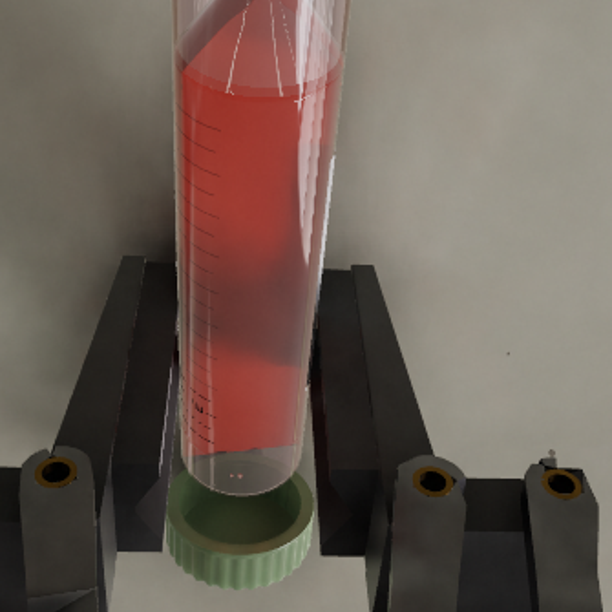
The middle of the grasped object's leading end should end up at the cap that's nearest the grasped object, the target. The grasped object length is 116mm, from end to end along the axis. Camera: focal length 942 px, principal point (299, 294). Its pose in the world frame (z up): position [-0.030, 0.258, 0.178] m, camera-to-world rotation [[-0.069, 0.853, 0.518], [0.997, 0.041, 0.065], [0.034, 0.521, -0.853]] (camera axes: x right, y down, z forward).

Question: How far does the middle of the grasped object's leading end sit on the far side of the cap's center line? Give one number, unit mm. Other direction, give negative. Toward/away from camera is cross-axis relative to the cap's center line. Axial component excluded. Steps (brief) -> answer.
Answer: Leading end at (241, 447), cap at (240, 500)
Gap along the axis ≈ 12.3 mm
Pushed straight in, it lands at (239, 488)
Its miss has a component of 11.7 px to the far side
Scale that way ≈ 2.95 px/mm
Offset = 11.7 / 2.95 = 4.0 mm
So: 4.0
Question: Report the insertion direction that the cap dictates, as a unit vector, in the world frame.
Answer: [1.00, 0.00, 0.02]
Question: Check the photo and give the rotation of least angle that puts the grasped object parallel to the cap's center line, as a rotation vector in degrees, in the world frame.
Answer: [0, -13, 0]
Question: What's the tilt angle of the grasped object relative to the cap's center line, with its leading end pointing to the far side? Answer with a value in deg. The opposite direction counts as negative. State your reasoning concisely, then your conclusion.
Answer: If it were straight, the grasped object would be seen about 51° from end-on
It's seen about 38° from end-on
Its tail end leans 51 - 38 = 13° to the near side, so its leading end points to the far side
So: 13
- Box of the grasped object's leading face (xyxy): [181, 401, 301, 498]
